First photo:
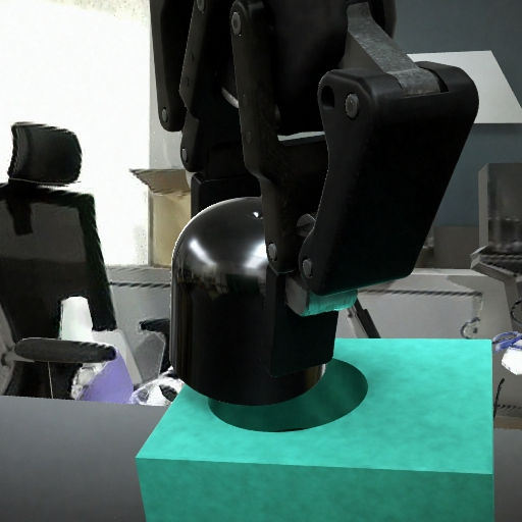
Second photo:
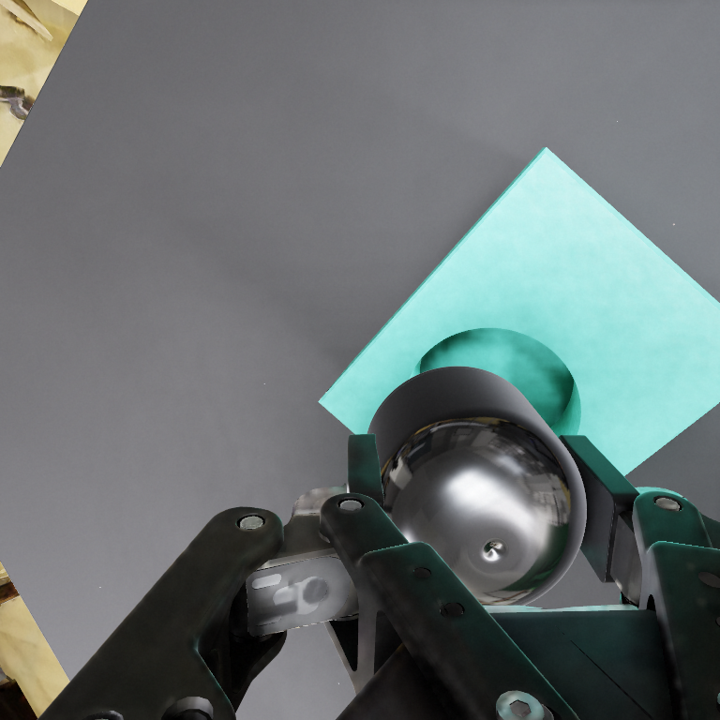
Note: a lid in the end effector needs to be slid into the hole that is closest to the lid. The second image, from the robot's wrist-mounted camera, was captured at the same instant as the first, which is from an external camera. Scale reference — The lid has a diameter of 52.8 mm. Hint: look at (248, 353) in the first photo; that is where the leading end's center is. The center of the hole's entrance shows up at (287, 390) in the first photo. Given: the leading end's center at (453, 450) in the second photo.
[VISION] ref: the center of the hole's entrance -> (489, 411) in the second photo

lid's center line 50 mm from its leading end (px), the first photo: (257, 223)
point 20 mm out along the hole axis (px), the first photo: (281, 335)
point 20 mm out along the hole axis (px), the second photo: (485, 439)
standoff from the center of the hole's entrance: 12.6 mm
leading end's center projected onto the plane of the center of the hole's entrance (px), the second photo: (457, 432)
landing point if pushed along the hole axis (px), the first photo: (252, 386)

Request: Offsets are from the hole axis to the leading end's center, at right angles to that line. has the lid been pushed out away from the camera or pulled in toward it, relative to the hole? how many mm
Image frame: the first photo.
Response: pushed out away from the camera, 5.5 mm

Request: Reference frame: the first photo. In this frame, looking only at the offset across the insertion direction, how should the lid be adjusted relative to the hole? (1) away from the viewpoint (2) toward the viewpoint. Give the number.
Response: 2

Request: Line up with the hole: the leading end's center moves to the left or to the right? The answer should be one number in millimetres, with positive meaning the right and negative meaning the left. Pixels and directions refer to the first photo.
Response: 11.5

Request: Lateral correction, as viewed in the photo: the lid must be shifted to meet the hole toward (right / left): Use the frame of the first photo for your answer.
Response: Right

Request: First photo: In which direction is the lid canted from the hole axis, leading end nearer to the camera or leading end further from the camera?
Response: further

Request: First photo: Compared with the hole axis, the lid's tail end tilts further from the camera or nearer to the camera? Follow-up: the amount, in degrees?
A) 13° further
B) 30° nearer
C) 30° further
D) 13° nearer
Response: D

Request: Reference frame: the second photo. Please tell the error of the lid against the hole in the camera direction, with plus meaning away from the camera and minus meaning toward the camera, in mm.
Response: +9.6 mm

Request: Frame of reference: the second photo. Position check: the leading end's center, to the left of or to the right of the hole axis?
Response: left

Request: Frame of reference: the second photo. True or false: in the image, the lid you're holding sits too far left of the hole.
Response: True
